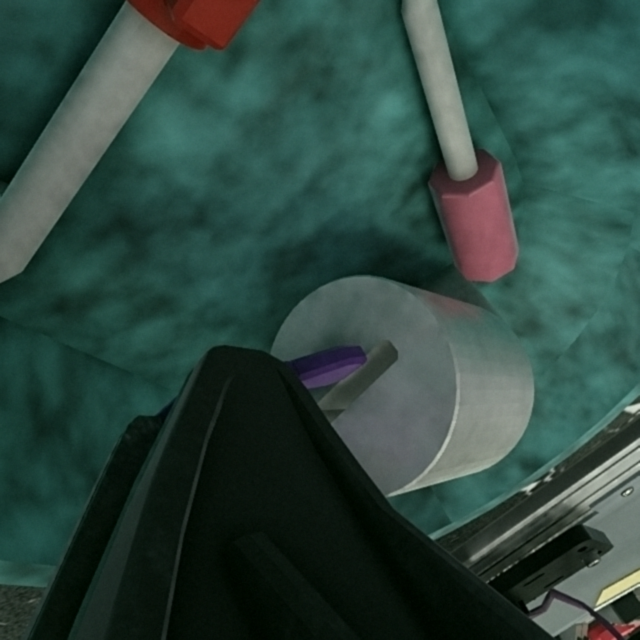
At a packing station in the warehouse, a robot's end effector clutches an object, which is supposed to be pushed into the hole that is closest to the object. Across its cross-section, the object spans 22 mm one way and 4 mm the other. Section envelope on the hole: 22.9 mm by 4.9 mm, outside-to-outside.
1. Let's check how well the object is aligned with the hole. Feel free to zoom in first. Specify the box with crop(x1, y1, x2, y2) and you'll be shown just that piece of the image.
crop(210, 260, 450, 500)
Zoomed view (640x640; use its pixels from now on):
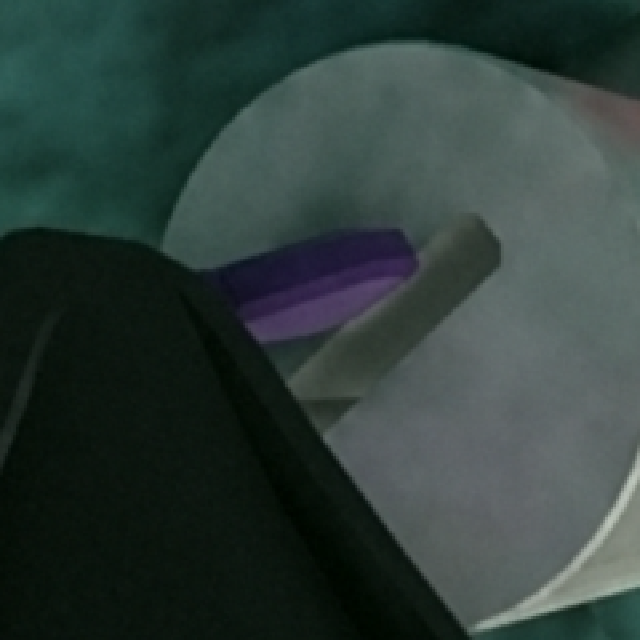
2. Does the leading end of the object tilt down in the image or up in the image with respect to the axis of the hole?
up
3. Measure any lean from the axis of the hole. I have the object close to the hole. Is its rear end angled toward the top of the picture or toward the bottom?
Bottom
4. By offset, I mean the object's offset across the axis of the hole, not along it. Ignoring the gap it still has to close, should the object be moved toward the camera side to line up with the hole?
Yes
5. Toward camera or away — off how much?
4.1 mm away from the camera.
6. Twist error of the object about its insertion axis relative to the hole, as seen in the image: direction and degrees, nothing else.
clockwise 8.0°
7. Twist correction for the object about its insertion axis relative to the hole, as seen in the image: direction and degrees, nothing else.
counterclockwise 8.0°
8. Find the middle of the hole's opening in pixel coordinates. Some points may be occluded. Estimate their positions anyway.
(379, 335)
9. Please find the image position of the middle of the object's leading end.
(305, 327)
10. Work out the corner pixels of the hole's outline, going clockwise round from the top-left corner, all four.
(258, 409), (469, 202), (510, 256), (294, 462)
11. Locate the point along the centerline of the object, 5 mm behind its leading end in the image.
(265, 333)
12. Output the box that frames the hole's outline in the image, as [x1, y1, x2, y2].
[258, 202, 510, 462]
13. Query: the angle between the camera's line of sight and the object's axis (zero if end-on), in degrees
33.7°
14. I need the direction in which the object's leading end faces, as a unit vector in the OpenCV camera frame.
[0.55, -0.01, 0.83]
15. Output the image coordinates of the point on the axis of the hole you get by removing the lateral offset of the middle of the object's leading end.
(354, 335)
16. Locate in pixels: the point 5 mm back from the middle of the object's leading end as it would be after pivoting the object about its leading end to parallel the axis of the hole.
(265, 326)
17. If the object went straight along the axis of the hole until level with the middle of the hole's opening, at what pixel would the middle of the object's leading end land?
(330, 327)
